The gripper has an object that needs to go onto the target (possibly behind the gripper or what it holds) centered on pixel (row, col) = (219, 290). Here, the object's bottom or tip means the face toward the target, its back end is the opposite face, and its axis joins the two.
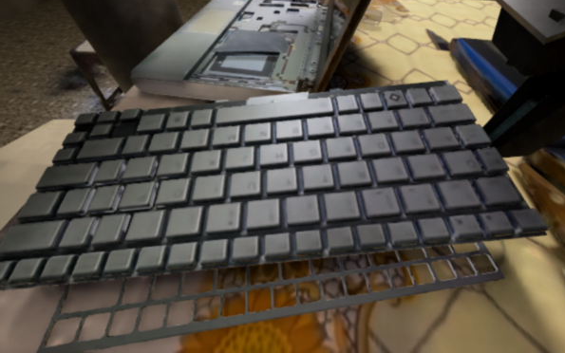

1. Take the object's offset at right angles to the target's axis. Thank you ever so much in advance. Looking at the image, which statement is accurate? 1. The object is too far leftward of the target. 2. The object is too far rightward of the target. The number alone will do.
1
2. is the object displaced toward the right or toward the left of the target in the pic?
toward the left
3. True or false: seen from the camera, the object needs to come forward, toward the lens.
True
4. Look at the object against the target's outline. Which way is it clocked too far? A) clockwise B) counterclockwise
A
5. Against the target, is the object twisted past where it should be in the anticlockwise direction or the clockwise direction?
clockwise
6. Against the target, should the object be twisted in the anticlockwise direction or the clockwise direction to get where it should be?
anticlockwise
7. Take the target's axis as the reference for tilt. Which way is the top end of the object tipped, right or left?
It's tipped left.
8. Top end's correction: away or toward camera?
away
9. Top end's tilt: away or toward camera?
toward
